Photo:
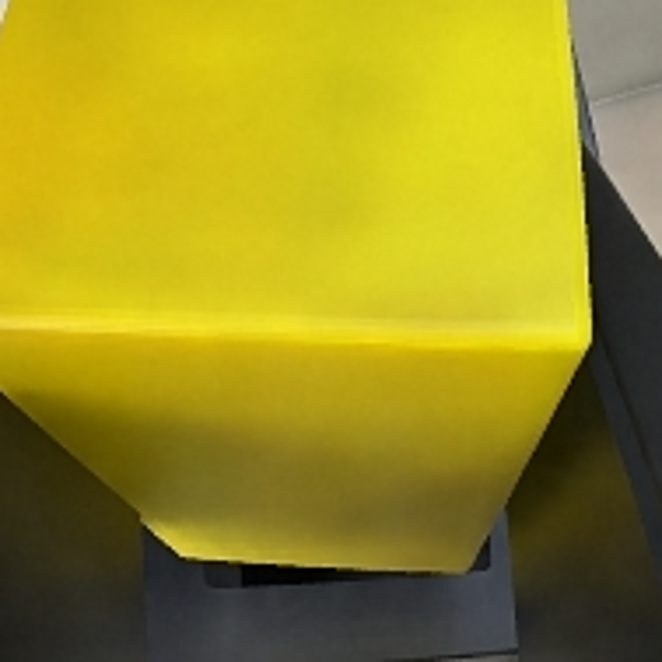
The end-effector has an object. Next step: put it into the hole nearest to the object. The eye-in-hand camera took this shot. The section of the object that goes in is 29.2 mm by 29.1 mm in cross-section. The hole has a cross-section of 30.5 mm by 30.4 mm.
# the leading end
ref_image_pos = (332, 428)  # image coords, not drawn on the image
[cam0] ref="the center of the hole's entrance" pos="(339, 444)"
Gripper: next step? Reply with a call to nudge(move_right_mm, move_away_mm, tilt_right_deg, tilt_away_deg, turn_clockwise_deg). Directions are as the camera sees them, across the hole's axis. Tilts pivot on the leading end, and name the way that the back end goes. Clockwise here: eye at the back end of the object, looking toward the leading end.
nudge(0.5, 0.2, 0, -1, -7)
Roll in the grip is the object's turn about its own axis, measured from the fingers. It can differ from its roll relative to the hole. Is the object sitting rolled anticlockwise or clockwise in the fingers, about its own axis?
clockwise
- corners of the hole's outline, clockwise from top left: (200, 326), (463, 306), (492, 570), (204, 589)
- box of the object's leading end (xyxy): [178, 295, 474, 574]
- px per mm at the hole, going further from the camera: 8.8
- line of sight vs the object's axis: 17 degrees
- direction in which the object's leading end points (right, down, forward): [0.09, 0.43, 0.90]
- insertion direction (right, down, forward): [0.09, 0.41, 0.91]
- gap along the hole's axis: 0.0071 m
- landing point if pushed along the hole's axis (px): (335, 446)
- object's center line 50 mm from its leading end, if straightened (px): (278, 176)
